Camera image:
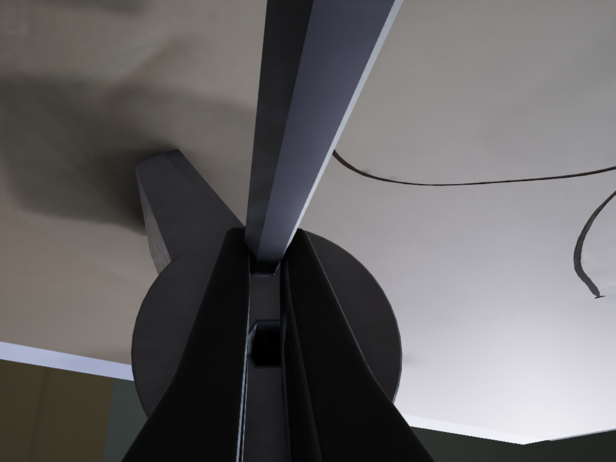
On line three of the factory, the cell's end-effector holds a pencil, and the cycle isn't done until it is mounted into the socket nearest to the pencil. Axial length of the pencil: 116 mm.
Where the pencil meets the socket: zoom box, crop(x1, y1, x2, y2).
crop(0, 82, 380, 462)
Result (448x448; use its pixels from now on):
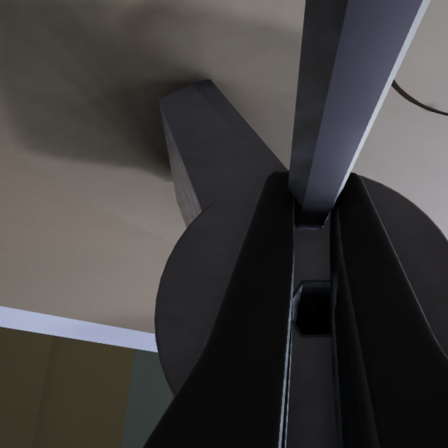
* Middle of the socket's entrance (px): (318, 308)
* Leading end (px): (309, 209)
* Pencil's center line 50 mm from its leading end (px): (335, 118)
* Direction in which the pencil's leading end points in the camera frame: [-0.11, 0.20, 0.97]
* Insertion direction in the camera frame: [-0.13, 0.46, 0.88]
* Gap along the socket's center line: 27.8 mm
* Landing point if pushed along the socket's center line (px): (298, 274)
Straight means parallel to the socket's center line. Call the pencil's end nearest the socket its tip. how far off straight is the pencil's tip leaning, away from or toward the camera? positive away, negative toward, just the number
+16°
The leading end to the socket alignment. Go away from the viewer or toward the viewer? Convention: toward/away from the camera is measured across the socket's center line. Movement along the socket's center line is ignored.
Toward
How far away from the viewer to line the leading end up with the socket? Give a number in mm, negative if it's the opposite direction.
-5.3
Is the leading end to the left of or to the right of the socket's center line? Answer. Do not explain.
Left
